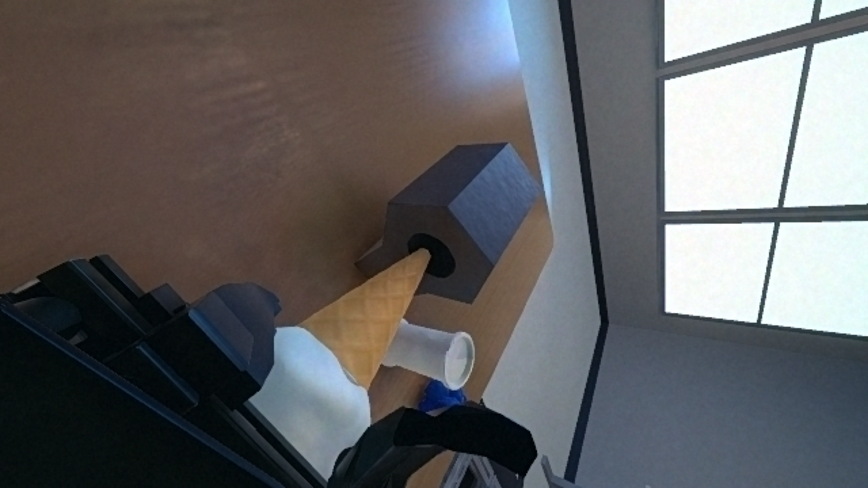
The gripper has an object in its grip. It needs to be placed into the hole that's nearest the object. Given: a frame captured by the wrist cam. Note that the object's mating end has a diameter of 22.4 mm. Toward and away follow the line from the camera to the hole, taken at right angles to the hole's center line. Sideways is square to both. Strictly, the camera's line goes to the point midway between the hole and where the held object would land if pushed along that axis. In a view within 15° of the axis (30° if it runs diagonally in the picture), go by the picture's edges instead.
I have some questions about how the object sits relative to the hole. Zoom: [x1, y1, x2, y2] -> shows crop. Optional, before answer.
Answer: [220, 130, 520, 430]
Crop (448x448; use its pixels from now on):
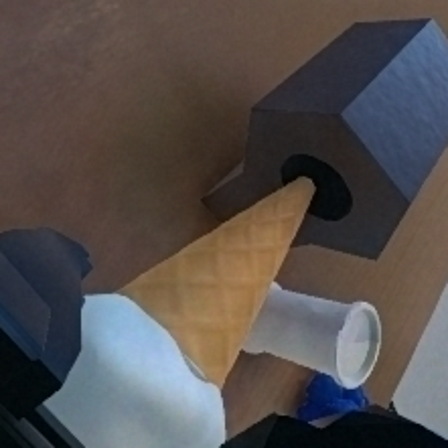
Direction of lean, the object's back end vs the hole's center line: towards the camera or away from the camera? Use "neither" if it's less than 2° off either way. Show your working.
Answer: Leading end at (309, 181)
50 mm back along its center line: (172, 335)
If it were straight, that would be at (176, 333)
The difference has a component of 5.2 px away from the camera
At about 1.38 px/mm, that's 5.2 / 1.38 = 3.8 mm
Its back end leans asin(3.8 / 50) = 4° that way, so its leading end points towards the camera
Final answer: Away
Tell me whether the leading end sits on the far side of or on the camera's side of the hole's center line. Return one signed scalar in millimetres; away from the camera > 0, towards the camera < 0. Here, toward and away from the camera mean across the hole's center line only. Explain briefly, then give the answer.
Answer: Leading end at (309, 181), hole at (315, 188)
Gap along the axis ≈ 3.7 mm
Pushed straight in, it lands at (316, 173)
Its miss has a component of 12.3 px towards the camera
Scale that way ≈ 2.25 px/mm
Offset = 12.3 / 2.25 = 5.5 mm
Final answer: -5.5
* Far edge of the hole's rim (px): (299, 206)
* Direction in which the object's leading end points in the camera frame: [0.54, -0.61, 0.58]
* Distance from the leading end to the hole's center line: 6.0 mm
